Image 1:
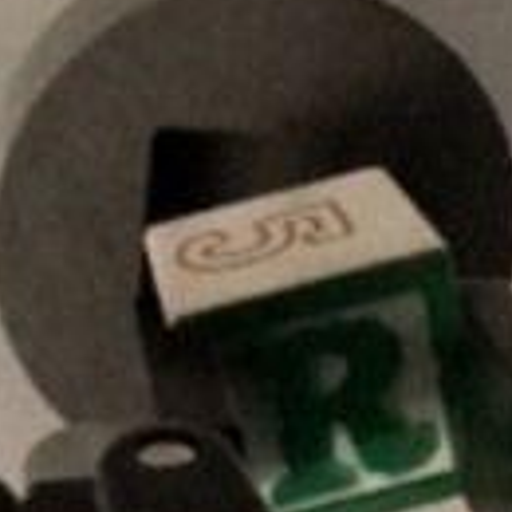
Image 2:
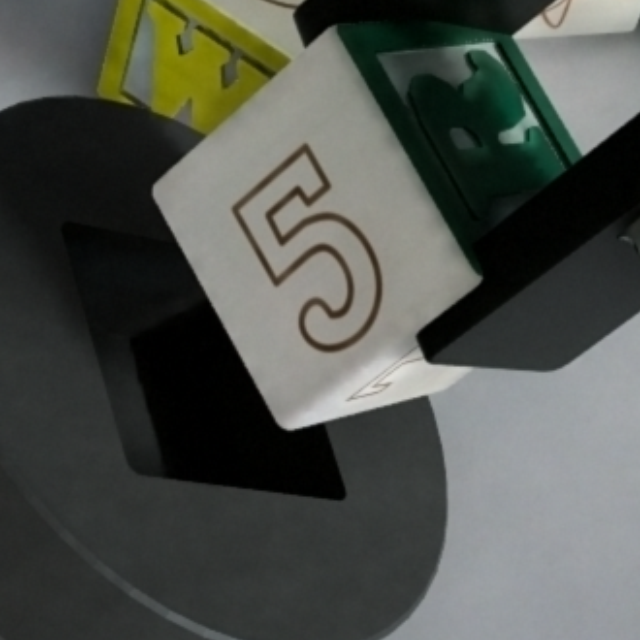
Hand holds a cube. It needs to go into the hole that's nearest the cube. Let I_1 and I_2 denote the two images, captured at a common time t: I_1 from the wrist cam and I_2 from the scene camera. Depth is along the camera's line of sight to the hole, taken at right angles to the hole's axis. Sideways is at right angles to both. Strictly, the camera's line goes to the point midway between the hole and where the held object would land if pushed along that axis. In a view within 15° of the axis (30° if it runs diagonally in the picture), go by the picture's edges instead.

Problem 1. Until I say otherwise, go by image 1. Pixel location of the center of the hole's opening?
(263, 248)
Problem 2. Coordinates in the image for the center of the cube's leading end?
(288, 307)
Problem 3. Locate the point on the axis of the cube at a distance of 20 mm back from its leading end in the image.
(317, 370)
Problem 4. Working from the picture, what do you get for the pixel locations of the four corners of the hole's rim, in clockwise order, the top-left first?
(150, 126), (394, 137), (368, 362), (134, 357)
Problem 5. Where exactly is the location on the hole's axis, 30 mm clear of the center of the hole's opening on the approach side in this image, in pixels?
(307, 331)
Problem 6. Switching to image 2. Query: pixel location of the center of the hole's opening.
(205, 362)
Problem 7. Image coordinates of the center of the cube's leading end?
(299, 292)
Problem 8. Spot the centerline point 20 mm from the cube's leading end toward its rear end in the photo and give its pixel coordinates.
(421, 194)
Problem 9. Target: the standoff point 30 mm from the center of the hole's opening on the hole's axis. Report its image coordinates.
(381, 213)
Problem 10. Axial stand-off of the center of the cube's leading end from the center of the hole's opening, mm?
13.3 mm
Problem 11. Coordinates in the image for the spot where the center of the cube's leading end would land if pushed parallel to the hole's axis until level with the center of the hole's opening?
(224, 356)
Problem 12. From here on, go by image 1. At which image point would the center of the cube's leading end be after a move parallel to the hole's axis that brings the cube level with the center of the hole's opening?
(270, 272)
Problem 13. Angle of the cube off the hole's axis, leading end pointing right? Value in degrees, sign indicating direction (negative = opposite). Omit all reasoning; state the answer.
1.2
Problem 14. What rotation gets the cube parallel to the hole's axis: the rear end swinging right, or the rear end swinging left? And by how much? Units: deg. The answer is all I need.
1.2° right
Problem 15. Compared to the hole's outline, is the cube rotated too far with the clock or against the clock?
against
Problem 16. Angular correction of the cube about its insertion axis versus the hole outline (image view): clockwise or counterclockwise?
clockwise
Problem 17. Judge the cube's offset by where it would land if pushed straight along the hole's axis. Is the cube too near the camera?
No
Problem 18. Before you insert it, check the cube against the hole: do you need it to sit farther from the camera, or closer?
Closer
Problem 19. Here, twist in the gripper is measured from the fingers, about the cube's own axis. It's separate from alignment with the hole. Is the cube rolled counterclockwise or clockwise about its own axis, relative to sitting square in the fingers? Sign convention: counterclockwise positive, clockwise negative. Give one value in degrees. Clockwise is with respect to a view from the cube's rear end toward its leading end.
12.6
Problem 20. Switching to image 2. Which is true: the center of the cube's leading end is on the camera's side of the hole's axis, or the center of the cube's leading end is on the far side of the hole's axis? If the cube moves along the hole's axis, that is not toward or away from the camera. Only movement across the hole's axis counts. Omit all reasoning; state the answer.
far side
